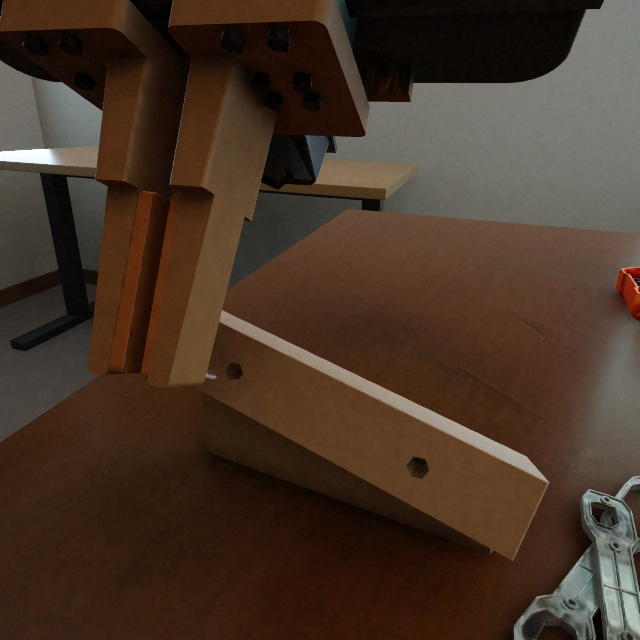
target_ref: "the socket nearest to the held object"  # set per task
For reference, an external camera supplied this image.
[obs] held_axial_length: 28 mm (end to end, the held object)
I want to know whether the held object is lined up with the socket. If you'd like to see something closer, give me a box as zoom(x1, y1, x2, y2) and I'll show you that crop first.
zoom(180, 310, 280, 410)
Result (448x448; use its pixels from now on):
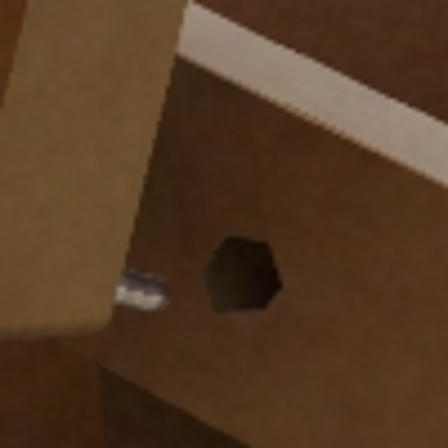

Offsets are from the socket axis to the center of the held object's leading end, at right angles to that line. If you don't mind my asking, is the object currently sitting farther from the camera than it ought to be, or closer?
closer

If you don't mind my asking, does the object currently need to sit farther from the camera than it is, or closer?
farther

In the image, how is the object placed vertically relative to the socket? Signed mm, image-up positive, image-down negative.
-1 mm

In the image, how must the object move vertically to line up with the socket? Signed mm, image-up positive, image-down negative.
+1 mm

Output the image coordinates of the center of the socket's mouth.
[241, 278]

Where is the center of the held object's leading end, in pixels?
[155, 296]

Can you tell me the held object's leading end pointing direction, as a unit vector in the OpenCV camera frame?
[0.25, 0.22, 0.94]

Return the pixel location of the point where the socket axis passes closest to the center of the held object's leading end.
[125, 281]

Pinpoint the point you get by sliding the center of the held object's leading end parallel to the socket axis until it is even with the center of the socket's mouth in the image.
[269, 291]

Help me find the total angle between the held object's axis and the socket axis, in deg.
7 degrees
